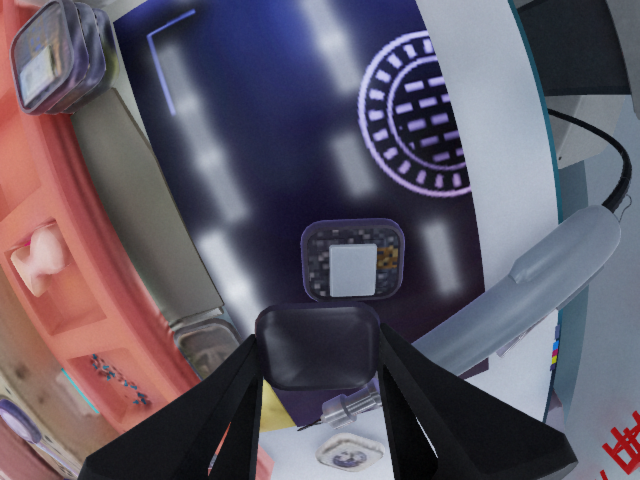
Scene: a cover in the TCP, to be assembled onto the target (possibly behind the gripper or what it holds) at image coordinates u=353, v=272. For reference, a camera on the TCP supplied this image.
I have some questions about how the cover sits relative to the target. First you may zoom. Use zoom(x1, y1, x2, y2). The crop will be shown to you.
zoom(210, 220, 420, 430)
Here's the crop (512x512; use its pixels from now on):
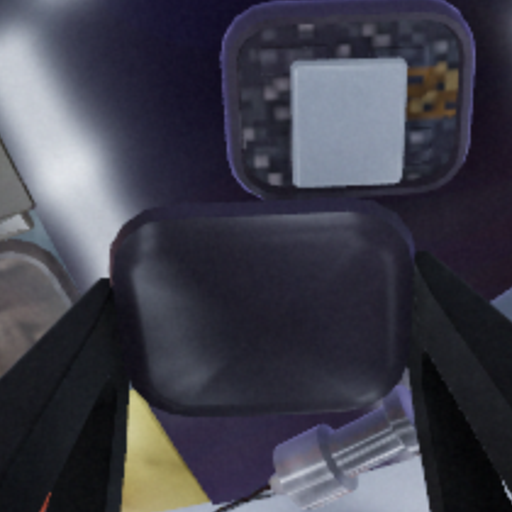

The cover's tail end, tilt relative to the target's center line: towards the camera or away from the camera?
Towards

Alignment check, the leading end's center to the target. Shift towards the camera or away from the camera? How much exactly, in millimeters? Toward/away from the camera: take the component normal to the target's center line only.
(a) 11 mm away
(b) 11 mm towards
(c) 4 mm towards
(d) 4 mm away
b

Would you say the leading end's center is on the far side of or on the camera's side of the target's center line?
Far side

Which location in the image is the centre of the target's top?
[349, 128]

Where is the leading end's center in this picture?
[264, 311]

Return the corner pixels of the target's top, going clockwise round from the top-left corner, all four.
[290, 65], [409, 61], [403, 186], [292, 190]

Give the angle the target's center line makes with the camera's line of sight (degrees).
26 degrees

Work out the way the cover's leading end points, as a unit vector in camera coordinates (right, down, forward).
[-0.02, -0.23, 0.97]

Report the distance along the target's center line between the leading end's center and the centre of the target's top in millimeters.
34 mm

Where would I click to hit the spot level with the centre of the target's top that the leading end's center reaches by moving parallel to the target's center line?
[261, 194]

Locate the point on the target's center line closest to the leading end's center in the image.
[377, 233]
